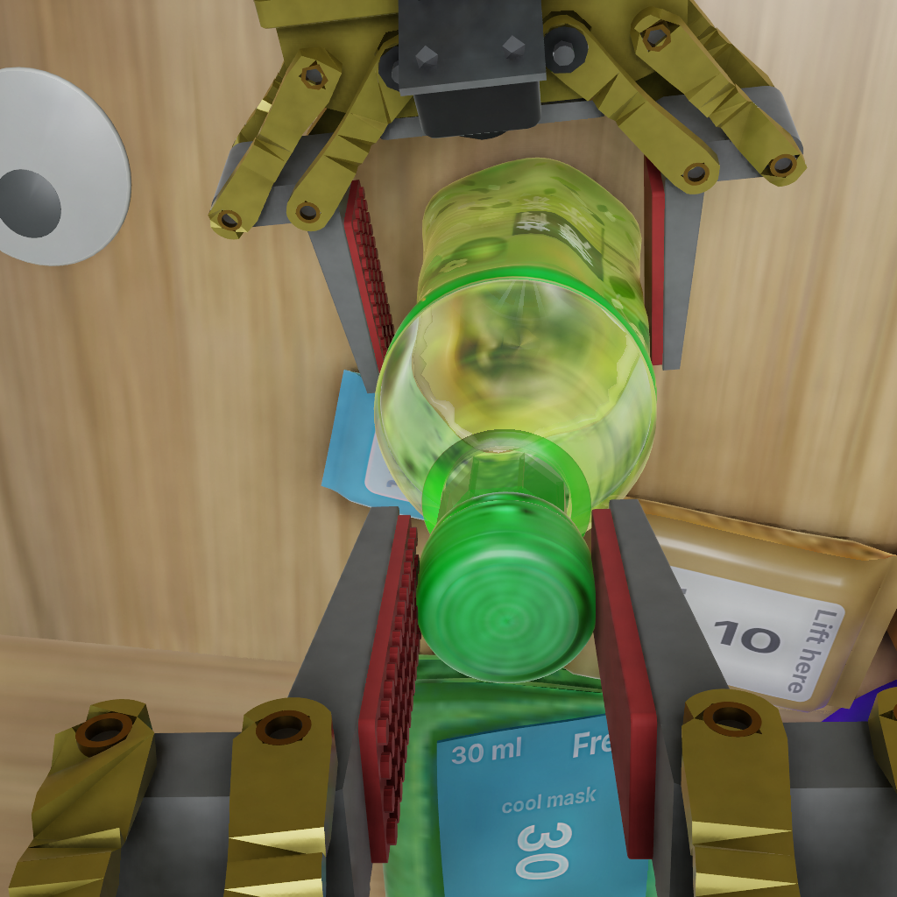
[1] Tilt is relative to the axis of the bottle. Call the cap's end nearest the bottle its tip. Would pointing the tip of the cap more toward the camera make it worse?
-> Yes
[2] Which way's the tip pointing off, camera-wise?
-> Toward the camera.
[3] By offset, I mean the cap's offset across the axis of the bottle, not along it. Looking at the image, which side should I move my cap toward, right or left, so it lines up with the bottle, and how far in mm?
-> Left, 0.7 mm
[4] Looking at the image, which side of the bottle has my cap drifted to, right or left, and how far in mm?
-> Right, 0.7 mm
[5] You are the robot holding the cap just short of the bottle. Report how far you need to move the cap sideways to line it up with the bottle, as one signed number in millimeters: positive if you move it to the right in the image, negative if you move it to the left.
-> -0.7 mm
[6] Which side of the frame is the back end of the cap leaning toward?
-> Right
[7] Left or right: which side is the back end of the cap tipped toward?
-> Right
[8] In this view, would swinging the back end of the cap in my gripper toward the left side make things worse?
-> No
